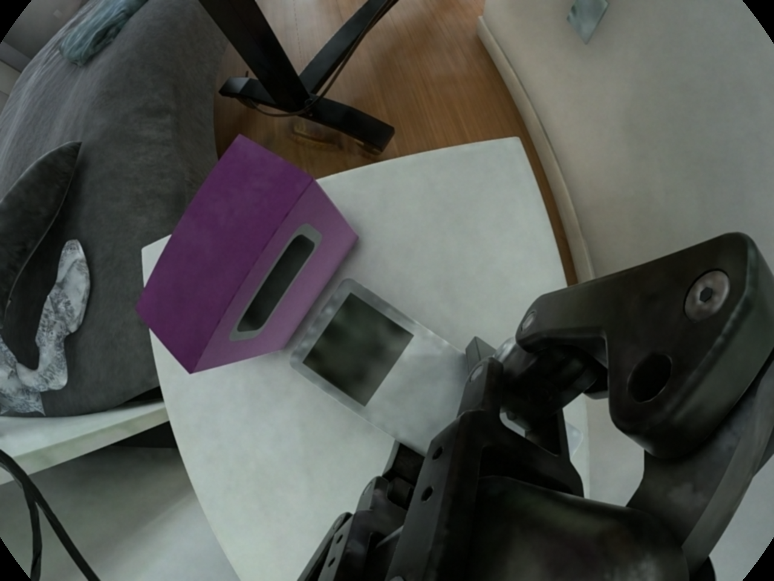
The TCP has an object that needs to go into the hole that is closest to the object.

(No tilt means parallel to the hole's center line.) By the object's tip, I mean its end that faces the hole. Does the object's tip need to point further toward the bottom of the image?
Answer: No
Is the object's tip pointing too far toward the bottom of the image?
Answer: Yes
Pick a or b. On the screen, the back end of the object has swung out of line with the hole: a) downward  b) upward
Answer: b
